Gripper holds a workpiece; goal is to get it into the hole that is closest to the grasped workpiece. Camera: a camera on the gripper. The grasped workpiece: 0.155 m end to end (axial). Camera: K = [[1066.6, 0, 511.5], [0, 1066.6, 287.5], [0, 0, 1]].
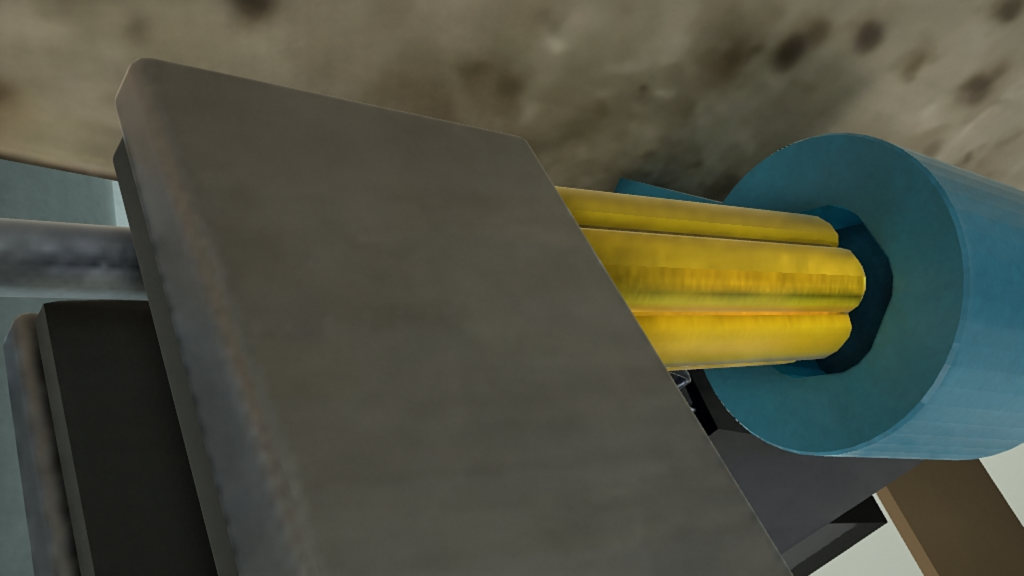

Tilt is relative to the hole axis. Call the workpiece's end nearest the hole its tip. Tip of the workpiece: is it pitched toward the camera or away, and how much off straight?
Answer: Away, 5°
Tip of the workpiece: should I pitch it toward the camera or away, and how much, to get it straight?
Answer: Toward, 5°
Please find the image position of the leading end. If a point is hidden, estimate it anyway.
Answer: [806, 290]
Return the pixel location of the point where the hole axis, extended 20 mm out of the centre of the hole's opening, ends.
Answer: [695, 269]
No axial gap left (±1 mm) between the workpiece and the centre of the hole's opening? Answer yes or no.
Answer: yes
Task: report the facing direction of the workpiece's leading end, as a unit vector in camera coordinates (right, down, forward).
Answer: [0.74, 0.02, 0.67]
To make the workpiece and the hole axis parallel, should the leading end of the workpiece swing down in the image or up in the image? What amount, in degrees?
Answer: down, 5°
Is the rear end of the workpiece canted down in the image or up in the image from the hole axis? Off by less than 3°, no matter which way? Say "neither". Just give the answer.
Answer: down
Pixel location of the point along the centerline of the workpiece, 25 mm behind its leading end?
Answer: [666, 285]
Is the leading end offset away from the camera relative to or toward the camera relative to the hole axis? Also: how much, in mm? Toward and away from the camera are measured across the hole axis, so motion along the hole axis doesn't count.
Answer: away, 0.1 mm
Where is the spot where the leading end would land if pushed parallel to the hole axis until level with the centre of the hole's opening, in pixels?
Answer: [811, 290]
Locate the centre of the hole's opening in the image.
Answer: [812, 291]
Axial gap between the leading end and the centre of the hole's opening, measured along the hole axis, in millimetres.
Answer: 0.9 mm
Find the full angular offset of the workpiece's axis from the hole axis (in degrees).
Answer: 7°
